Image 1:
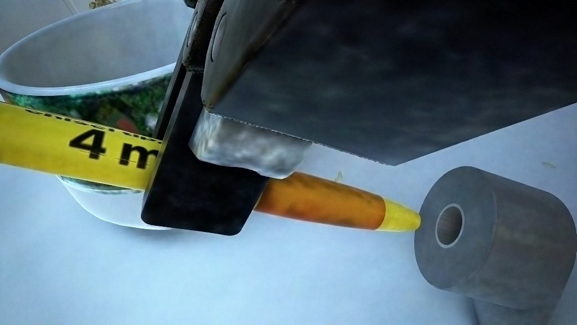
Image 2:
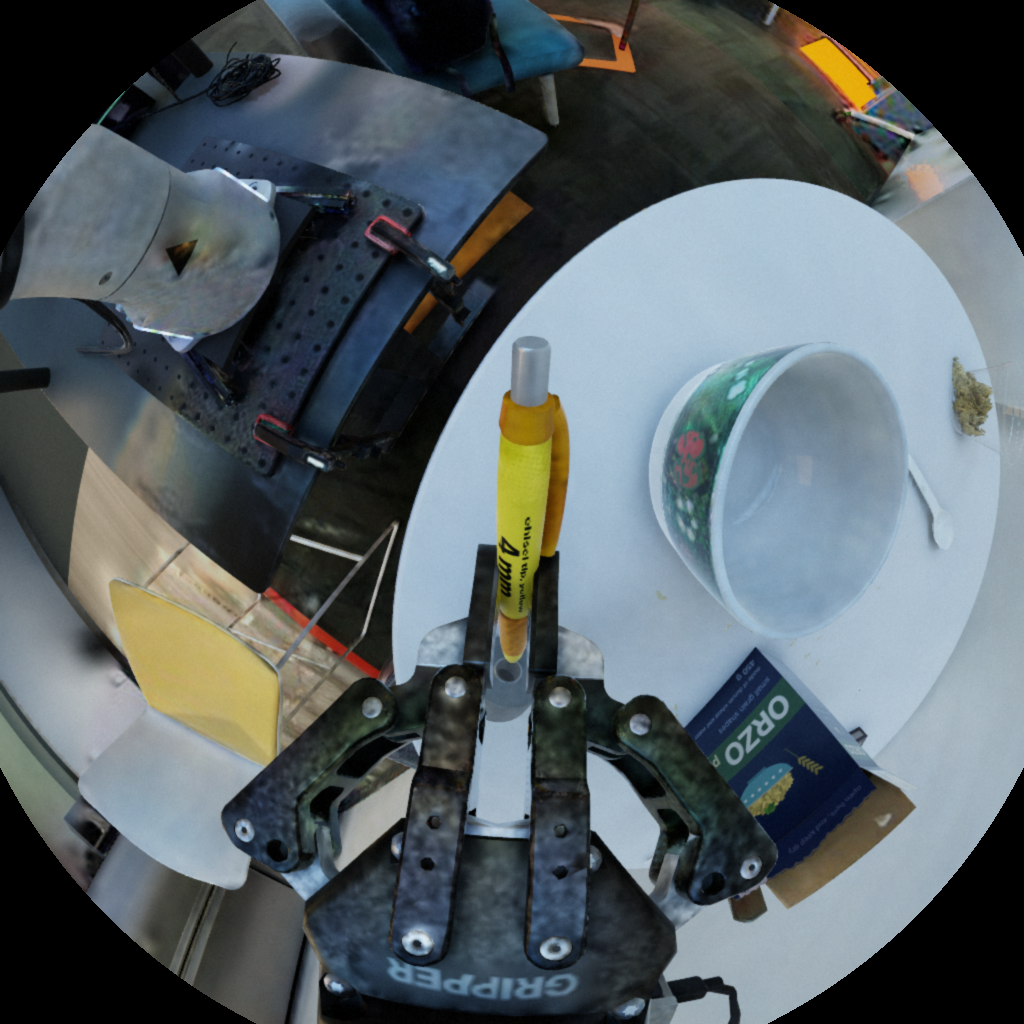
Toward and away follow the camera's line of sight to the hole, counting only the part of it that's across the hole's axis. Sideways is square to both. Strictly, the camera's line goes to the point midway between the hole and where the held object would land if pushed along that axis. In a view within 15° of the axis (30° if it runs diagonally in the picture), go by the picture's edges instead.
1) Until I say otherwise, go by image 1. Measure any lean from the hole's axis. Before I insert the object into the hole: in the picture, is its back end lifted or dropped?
Dropped
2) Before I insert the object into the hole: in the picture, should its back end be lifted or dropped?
Lifted
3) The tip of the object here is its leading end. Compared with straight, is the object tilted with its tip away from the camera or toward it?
It's tilted with its tip away from the camera.
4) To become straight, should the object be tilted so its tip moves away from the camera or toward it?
It should be tilted so its tip moves toward the camera.
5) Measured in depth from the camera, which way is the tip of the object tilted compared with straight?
Away from the camera
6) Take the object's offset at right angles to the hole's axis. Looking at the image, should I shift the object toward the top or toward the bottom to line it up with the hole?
Shift it toward the top of the image.
